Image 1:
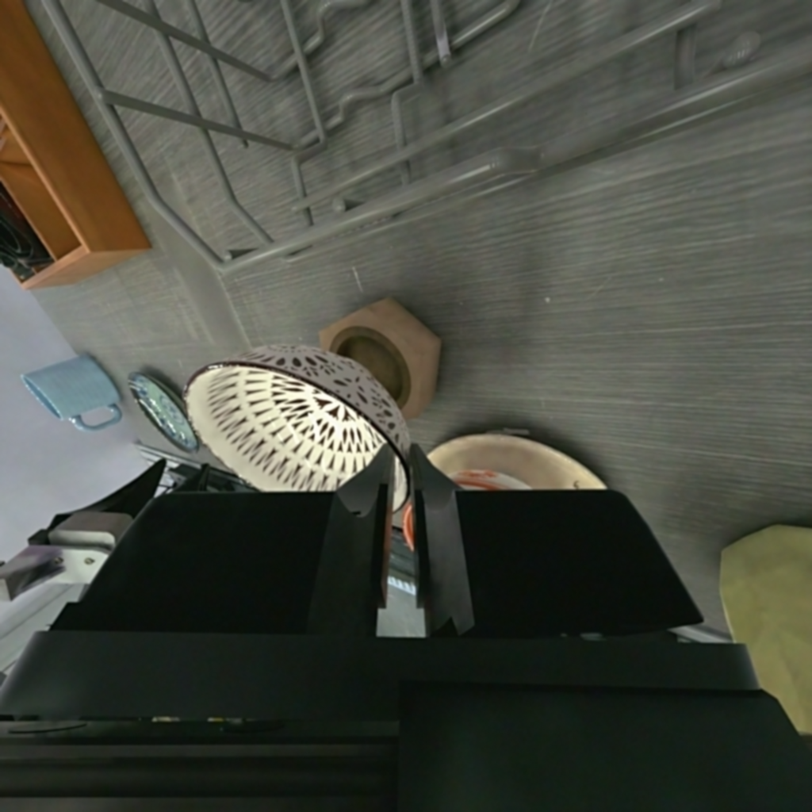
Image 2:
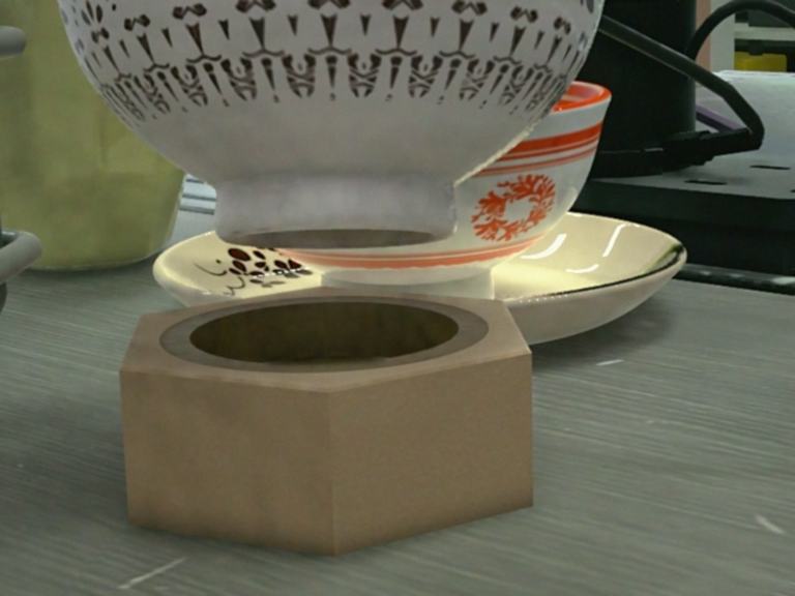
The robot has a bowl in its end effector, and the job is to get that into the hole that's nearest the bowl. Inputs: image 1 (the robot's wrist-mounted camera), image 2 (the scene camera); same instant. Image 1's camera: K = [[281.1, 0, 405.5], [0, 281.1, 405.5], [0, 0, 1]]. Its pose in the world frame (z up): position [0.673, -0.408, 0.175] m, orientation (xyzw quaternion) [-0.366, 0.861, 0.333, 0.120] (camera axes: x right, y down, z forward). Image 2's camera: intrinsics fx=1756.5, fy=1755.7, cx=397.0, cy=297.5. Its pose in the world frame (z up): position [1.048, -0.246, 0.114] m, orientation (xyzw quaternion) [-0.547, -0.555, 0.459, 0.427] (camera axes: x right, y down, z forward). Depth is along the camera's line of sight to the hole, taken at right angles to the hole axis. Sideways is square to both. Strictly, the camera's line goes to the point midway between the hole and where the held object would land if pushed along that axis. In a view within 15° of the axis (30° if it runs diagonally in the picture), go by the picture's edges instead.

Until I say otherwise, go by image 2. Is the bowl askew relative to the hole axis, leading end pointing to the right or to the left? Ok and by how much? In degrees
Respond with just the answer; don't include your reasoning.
1 degree left

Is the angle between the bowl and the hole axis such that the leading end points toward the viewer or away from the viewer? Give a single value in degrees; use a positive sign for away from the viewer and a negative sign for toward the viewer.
-15

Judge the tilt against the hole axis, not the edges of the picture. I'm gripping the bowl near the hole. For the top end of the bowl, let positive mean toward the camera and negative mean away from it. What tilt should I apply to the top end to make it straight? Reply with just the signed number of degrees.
15

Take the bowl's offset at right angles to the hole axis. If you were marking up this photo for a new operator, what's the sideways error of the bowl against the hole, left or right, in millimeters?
Right, 3.0 mm

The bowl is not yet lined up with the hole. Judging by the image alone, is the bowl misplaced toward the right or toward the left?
Toward the right

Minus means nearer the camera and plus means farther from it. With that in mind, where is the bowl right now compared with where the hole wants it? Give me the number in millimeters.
-2.7 mm

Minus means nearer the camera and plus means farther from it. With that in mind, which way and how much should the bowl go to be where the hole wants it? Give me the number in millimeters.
+2.7 mm

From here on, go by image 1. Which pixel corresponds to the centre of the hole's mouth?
(367, 374)

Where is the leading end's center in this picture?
(345, 386)

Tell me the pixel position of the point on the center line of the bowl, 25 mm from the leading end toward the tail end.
(328, 413)

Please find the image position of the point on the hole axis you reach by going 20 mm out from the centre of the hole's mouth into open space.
(350, 387)

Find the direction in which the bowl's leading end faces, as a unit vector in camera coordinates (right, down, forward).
[0.25, -0.66, 0.71]

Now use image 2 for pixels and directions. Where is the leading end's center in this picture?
(335, 239)

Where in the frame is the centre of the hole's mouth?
(324, 331)

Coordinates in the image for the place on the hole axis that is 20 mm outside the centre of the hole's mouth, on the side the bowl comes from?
(320, 234)

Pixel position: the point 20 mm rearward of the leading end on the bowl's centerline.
(334, 140)

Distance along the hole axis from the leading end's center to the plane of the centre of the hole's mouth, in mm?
19.3 mm

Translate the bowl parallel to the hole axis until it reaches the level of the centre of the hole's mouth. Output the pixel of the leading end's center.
(339, 333)

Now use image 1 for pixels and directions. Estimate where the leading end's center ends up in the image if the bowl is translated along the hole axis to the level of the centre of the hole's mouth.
(362, 374)

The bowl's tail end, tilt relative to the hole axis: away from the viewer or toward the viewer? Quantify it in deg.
3 degrees toward

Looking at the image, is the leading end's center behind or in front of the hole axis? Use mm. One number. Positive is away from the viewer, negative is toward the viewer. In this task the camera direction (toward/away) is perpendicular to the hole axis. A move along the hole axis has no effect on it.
3.6

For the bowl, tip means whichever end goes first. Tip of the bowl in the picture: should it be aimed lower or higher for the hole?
lower

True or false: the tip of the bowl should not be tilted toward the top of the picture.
True
